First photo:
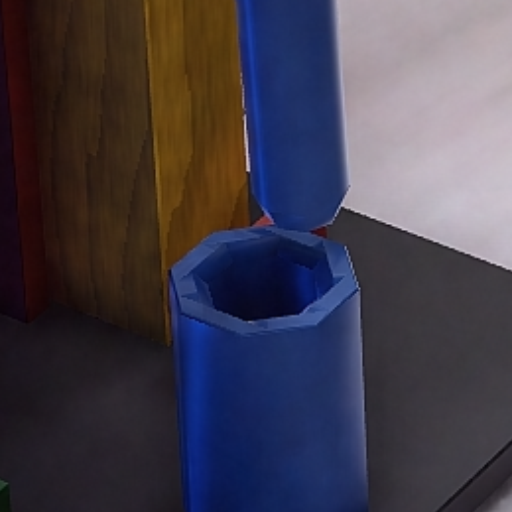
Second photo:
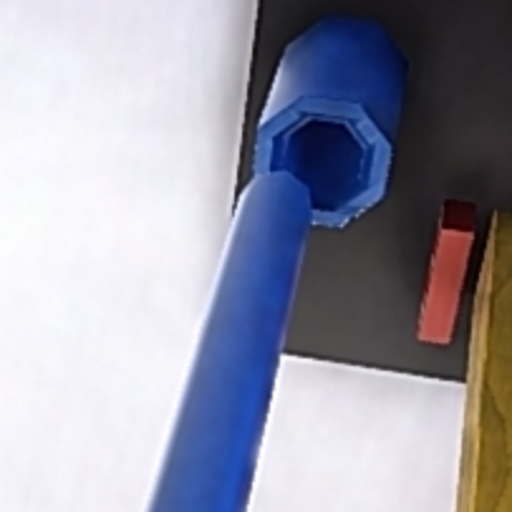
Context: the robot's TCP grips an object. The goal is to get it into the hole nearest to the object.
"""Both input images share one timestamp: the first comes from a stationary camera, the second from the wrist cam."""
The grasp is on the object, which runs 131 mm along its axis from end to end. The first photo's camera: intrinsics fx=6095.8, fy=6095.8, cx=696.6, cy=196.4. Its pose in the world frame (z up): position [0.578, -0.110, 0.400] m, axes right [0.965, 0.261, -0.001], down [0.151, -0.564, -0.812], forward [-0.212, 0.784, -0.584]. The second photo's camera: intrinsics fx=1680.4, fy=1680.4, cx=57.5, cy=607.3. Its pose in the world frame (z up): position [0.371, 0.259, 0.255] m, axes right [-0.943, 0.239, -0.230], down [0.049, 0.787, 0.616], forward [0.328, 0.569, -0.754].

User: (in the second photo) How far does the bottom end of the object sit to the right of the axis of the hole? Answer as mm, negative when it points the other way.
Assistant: -4.2
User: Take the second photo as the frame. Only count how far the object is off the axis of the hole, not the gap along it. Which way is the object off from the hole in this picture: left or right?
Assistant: left
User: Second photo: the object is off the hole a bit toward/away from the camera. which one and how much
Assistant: away, 1.8 mm
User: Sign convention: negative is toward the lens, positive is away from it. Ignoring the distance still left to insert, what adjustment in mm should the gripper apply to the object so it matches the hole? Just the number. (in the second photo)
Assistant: -1.8
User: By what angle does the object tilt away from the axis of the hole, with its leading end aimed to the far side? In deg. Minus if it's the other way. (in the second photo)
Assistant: 1.2
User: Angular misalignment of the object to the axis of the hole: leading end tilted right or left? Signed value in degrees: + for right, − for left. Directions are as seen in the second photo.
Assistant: -1.0
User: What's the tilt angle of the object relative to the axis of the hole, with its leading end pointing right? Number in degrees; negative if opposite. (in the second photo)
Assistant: -1.0
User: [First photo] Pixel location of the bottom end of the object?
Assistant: (303, 212)
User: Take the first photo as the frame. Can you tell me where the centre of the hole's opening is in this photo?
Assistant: (263, 277)
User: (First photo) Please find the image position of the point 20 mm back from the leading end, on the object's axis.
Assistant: (289, 45)
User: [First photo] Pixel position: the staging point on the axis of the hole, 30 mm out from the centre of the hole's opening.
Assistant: (249, 28)
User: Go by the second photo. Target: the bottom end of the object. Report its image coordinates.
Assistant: (278, 195)
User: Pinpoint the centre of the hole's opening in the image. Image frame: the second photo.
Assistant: (321, 163)
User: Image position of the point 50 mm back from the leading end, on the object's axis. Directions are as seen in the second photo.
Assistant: (228, 386)
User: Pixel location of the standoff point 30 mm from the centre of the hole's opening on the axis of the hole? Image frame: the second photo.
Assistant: (293, 265)
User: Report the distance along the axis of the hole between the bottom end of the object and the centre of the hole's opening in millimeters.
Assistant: 8.9 mm
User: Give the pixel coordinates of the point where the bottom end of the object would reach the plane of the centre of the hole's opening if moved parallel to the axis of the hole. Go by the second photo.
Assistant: (287, 167)
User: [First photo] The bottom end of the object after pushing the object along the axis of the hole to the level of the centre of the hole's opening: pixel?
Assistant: (306, 285)
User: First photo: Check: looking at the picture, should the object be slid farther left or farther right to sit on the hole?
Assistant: Farther left
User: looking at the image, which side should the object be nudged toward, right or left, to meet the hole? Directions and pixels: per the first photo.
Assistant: left
